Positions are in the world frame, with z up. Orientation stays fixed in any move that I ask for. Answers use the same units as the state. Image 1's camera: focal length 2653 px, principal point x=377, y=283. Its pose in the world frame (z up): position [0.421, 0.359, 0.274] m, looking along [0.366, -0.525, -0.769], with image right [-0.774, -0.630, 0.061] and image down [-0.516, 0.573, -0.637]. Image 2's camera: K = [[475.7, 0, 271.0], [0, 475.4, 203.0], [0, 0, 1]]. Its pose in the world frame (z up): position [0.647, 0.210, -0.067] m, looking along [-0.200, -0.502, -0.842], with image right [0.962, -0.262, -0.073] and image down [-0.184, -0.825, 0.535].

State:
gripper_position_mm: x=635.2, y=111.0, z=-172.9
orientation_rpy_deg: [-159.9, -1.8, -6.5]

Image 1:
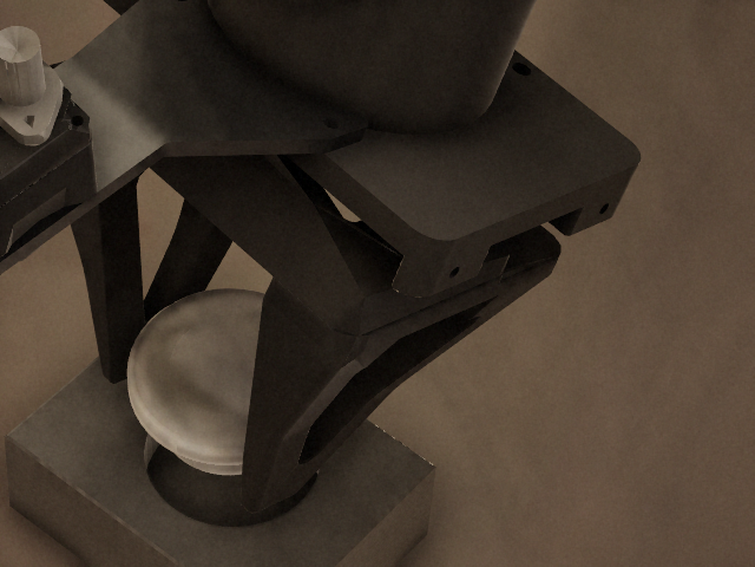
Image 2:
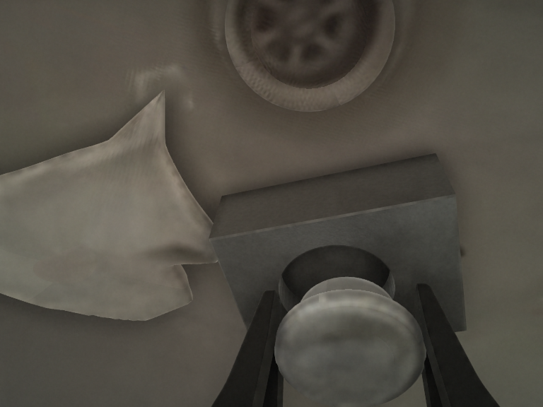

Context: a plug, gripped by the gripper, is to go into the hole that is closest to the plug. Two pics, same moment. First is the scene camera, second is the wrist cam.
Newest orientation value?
[-159.9, -1.8, -6.5]
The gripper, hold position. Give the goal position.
x=635.2, y=111.0, z=-172.9
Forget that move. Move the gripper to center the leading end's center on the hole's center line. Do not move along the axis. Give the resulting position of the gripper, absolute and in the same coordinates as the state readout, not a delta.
x=632.7, y=112.9, z=-172.9
